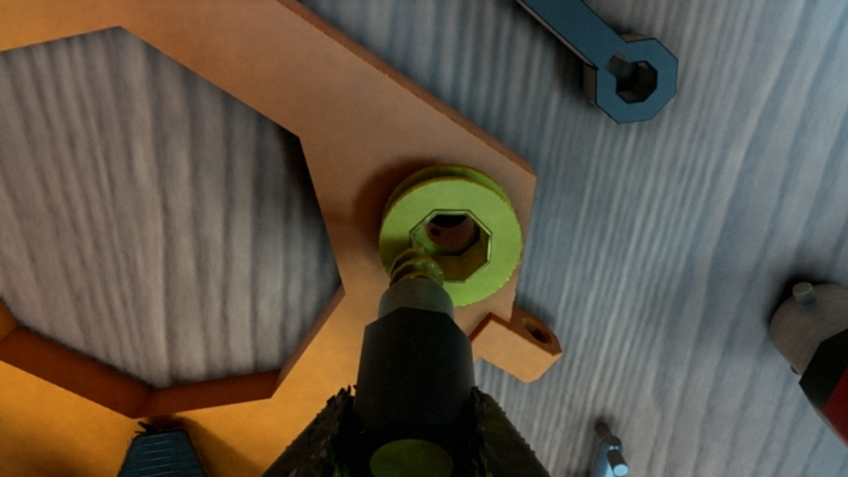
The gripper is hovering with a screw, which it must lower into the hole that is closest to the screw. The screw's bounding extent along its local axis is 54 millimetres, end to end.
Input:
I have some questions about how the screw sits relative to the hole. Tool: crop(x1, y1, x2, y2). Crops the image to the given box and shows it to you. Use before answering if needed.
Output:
crop(300, 190, 540, 430)
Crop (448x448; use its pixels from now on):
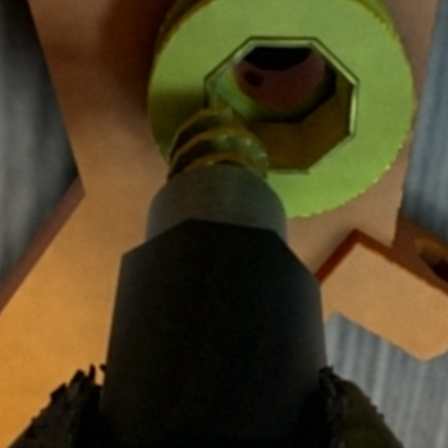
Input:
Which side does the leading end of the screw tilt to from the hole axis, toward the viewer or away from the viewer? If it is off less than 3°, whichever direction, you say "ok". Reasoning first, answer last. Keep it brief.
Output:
Leading end at (219, 141)
30 mm back along its center line: (214, 312)
If it were straight, that would be at (216, 284)
The difference has a component of 28.8 px away from the viewer
At about 8.01 px/mm, that's 28.8 / 8.01 = 3.6 mm
Its back end leans asin(3.6 / 30) = 7° that way, so its leading end points toward the viewer
Answer: toward
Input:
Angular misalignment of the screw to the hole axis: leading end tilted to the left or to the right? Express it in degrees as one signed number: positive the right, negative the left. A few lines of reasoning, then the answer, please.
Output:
Leading end at (219, 141)
30 mm back along its center line: (214, 312)
If it were straight, that would be at (216, 284)
The difference has a component of 3.4 px to the left
At about 9.85 px/mm, that's 3.4 / 9.85 = 0.3 mm
Its back end leans asin(0.3 / 30) = 1° that way, so its leading end points to the right
Answer: +1
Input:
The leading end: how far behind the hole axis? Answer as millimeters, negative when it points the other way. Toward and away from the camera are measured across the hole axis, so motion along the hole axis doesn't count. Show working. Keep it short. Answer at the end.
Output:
Leading end at (219, 141), hole at (280, 108)
Gap along the axis ≈ 2.2 mm
Pushed straight in, it lands at (219, 133)
Its miss has a component of 22.5 px away from the viewer
Scale that way ≈ 6.93 px/mm
Offset = 22.5 / 6.93 = 3.2 mm
Answer: +3.2
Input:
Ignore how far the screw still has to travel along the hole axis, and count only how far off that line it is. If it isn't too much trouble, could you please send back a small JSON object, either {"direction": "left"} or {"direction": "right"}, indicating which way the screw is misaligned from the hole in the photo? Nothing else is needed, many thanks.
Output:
{"direction": "left"}
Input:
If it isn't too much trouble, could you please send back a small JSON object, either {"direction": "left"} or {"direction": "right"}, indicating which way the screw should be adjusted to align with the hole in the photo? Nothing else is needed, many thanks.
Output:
{"direction": "right"}
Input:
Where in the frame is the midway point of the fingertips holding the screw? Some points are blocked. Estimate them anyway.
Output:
(212, 433)
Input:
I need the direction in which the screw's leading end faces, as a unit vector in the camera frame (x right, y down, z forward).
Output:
[0.01, -0.54, 0.84]
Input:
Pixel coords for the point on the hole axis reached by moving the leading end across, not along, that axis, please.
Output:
(280, 116)
